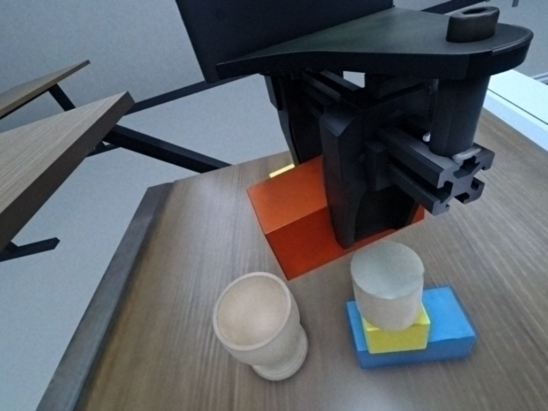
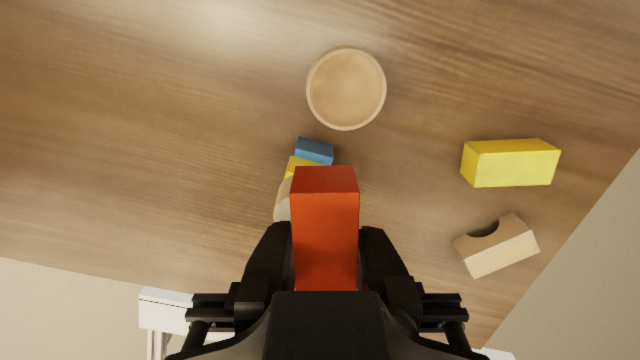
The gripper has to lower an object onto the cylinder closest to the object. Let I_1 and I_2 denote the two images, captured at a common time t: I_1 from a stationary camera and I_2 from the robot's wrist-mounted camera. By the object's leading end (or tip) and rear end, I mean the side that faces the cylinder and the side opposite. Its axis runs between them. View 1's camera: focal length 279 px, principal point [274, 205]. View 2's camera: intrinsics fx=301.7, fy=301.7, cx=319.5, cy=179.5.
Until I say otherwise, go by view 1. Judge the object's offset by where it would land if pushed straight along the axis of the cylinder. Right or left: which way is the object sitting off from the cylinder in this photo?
left
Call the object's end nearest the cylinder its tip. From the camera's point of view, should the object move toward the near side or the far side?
Toward the near side.
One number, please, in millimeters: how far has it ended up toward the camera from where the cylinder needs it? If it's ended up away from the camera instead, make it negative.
-10.6 mm
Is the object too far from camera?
Yes
